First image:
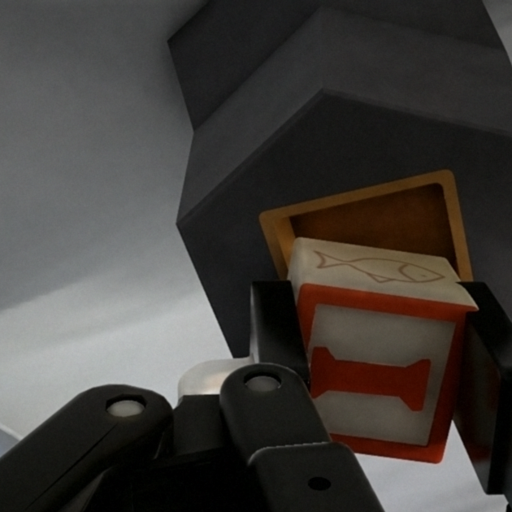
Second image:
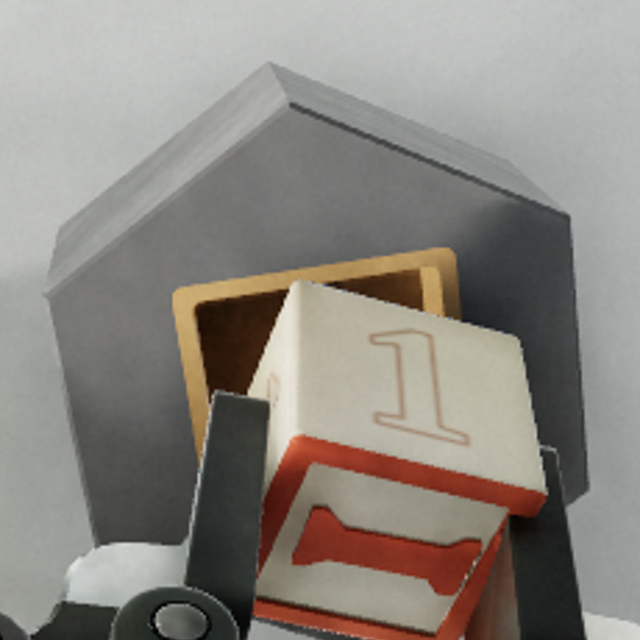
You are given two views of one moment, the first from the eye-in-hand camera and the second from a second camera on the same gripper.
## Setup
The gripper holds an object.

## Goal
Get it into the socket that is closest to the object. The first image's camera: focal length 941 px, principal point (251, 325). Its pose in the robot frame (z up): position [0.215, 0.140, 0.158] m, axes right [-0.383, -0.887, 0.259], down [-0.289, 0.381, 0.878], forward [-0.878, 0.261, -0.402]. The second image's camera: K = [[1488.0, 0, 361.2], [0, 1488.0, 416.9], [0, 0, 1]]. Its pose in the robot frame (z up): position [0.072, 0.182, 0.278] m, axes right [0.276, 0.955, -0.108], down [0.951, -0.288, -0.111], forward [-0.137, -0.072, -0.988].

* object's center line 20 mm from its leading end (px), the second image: (374, 498)

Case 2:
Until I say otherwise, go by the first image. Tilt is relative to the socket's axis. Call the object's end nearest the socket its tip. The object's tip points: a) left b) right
a
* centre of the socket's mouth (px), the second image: (330, 399)
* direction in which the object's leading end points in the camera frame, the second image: [-0.03, -0.66, 0.75]
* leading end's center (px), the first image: (357, 317)
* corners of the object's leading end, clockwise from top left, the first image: (292, 234), (447, 256), (417, 396), (270, 376)
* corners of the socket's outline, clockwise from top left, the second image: (188, 303), (438, 265), (462, 489), (227, 528)

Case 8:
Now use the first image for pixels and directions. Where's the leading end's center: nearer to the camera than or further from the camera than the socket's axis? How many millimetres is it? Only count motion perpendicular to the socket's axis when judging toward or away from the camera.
further, 4.8 mm

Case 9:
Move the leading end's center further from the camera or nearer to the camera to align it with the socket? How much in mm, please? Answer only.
nearer, 4.8 mm
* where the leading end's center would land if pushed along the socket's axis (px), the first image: (355, 288)
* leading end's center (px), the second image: (369, 391)

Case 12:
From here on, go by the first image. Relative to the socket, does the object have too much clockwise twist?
Yes.

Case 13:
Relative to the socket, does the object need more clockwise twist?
No.
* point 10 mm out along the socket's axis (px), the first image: (375, 298)
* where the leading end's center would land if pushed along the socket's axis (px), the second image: (359, 366)

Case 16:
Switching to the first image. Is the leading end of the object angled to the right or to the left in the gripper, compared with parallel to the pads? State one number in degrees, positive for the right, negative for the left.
2.8

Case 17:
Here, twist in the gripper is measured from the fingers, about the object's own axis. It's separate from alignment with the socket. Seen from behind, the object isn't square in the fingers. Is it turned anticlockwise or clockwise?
clockwise

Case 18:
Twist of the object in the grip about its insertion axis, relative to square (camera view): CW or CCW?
CW
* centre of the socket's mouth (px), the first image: (372, 268)
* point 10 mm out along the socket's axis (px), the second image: (338, 426)
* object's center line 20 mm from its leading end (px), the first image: (367, 353)

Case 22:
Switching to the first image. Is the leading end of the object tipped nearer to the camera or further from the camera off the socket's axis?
further

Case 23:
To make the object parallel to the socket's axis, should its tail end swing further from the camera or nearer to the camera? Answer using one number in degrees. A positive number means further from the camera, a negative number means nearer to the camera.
20.5

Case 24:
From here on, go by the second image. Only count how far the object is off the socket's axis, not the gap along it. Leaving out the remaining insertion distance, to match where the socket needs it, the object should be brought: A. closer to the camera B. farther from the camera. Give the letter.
B

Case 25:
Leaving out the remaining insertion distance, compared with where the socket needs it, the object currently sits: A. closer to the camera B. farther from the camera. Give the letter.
A

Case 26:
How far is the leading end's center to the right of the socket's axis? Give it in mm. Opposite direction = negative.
5.3

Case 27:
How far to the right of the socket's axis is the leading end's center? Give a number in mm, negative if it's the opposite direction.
5.3

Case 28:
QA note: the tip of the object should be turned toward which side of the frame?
Left

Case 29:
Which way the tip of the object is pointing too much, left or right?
It points too much to the right.
